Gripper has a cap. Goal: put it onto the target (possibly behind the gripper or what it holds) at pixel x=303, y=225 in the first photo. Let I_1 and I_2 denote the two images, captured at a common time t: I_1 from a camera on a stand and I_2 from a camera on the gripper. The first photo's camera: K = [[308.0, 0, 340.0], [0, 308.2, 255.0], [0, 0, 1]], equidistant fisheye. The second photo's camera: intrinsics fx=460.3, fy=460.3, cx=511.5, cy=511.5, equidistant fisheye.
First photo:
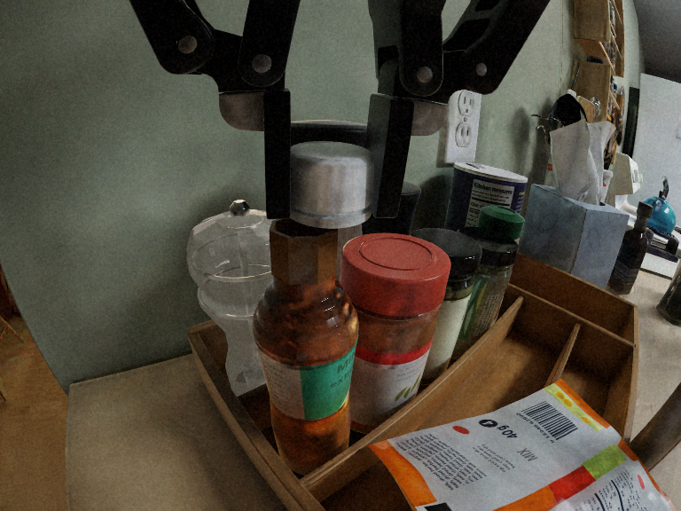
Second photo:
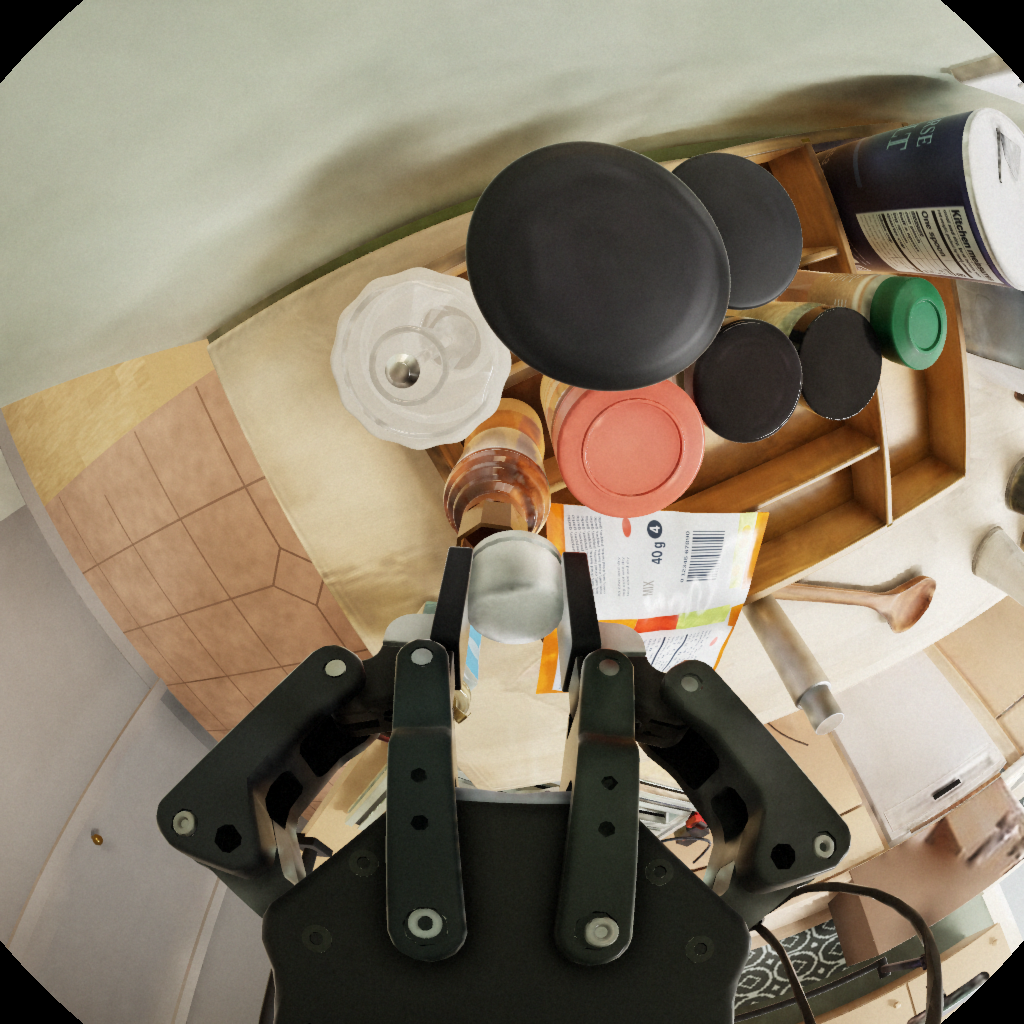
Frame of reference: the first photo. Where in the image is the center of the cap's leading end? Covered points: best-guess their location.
(327, 208)

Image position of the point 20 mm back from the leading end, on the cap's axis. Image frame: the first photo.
(331, 150)

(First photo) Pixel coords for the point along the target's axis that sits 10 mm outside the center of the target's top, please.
(303, 196)

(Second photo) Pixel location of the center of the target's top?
(490, 555)

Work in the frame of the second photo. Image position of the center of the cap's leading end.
(515, 568)

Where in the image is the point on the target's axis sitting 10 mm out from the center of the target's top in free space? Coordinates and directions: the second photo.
(489, 572)

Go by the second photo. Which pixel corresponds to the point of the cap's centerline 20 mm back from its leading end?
(515, 615)

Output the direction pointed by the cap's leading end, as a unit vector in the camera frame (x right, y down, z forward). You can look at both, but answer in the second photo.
[0.01, -0.56, 0.83]

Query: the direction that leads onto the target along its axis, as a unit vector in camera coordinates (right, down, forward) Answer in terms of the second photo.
[0.01, -0.45, 0.90]

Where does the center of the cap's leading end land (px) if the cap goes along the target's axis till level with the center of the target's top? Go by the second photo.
(515, 557)

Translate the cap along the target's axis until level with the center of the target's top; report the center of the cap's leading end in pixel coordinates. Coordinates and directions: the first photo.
(327, 225)

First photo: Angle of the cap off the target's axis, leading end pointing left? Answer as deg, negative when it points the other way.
1.4

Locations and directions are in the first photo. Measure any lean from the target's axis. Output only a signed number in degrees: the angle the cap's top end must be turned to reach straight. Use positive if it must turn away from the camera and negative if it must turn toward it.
7.2

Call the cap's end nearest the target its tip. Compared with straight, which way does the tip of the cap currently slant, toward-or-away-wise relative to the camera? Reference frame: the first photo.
Away from the camera

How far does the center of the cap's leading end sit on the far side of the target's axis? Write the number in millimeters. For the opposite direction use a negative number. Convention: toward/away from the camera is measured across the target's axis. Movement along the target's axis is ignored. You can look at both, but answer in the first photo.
1

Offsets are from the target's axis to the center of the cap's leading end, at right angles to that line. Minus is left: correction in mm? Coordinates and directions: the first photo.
-8 mm
